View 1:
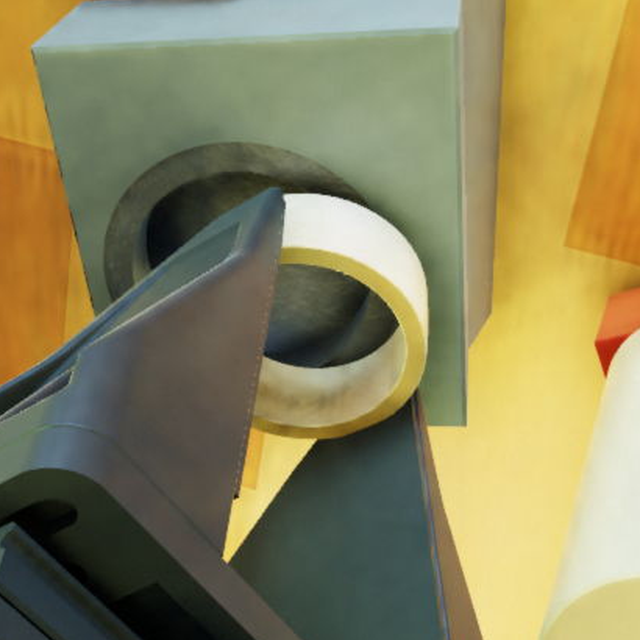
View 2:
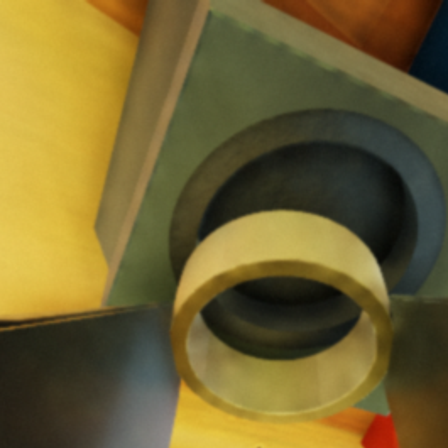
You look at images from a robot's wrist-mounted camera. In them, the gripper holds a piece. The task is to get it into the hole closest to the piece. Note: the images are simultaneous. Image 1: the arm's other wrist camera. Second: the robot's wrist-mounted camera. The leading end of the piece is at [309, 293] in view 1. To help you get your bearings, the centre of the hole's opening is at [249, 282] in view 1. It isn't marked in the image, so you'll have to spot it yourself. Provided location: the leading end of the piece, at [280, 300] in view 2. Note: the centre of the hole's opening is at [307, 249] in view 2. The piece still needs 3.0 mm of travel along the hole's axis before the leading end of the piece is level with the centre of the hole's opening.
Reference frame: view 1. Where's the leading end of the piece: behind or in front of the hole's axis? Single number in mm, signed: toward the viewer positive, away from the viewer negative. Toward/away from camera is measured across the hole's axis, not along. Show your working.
View 1: leading end at [309, 293], hole at [249, 282]
View 2: leading end at [280, 300], hole at [307, 249]
Let g be the gap along the axis, d the offset away from view 1's camera, and s the offset to the right in view 1
s ≈ 10.3 mm
In view 1 it looks -1.7 mm out along the axis: 0.54 g + 0.84 d - 0.04 s = -1.7
In view 2 it looks 8.2 mm out along the axis: 0.56 g - 0.73 d + 0.39 s = 8.2
Solving: g = 3.0 mm, d = -3.4 mm
Final answer: 3.4
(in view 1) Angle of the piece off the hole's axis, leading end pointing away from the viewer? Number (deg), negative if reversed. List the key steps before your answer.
If it were straight, the piece would be seen about 32° from end-on
It's seen about 37° from end-on
Its tail end leans 37 - 32 = 5° away from the viewer, so its leading end points toward the viewer
Final answer: -5
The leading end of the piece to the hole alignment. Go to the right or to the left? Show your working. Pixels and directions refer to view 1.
Leading end at [309, 293], hole at [249, 282]
Gap along the axis ≈ 3.0 mm
Pushed straight in, it lands at [311, 284]
Its miss has a component of 60.1 px to the right
Scale that way ≈ 5.81 px/mm
Offset = 60.1 / 5.81 = 10.3 mm
Final answer: Left
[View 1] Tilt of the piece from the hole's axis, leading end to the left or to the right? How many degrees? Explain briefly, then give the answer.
Leading end at [309, 293]
10 mm back along its center line: [303, 330]
If it were straight, that would be at [300, 325]
The difference has a component of 4.6 px to the right
At about 6.19 px/mm, that's 4.6 / 6.19 = 0.7 mm
Its tail end leans asin(0.7 / 10) = 4° that way, so its leading end points to the left
Final answer: Left, 4°
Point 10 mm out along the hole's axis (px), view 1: [238, 312]
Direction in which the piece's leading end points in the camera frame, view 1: [0.08, -0.60, 0.79]
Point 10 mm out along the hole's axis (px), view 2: [315, 280]
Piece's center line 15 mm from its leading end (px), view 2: [280, 352]
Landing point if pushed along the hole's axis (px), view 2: [278, 291]
